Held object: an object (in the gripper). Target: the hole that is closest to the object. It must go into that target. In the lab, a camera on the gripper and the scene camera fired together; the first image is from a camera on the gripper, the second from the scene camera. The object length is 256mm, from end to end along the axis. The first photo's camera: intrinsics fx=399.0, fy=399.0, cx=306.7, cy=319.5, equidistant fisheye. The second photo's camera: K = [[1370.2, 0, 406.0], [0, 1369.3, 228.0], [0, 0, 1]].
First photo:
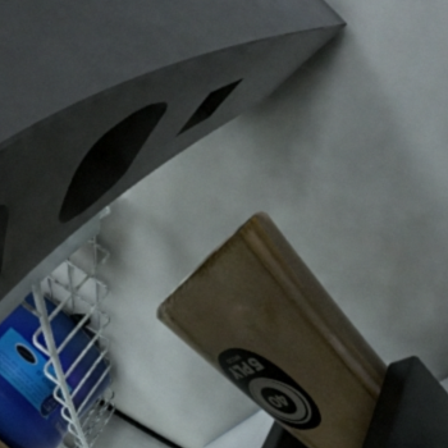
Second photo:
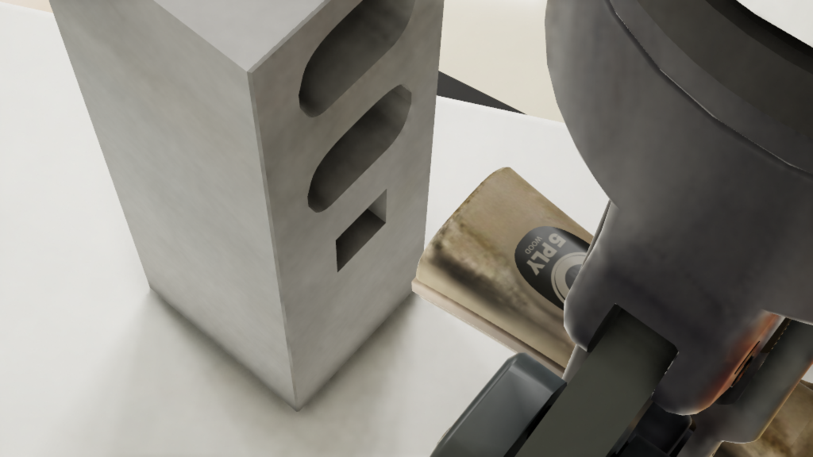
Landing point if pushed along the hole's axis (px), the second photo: (358, 150)
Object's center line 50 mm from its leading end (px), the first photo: (346, 412)
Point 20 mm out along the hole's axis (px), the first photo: (174, 229)
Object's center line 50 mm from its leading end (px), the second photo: (652, 367)
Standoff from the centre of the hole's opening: 28.7 mm
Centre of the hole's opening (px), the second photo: (360, 148)
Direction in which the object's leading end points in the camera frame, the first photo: [-0.64, -0.71, -0.31]
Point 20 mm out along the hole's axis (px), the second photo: (430, 202)
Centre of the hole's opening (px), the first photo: (109, 164)
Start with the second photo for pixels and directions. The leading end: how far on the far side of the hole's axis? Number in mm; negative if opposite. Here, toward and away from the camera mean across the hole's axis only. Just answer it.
-0.5
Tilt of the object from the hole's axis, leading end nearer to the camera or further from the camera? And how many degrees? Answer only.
Further, 3°
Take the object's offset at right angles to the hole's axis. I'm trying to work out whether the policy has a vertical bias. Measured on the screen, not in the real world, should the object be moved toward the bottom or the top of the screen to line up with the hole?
Top
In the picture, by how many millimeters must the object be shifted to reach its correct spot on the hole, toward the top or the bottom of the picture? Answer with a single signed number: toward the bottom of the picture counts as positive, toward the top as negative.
-0.6 mm
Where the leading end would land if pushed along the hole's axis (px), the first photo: (108, 167)
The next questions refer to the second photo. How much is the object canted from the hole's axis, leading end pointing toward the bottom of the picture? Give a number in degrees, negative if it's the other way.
1
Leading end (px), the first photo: (201, 260)
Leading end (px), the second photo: (459, 228)
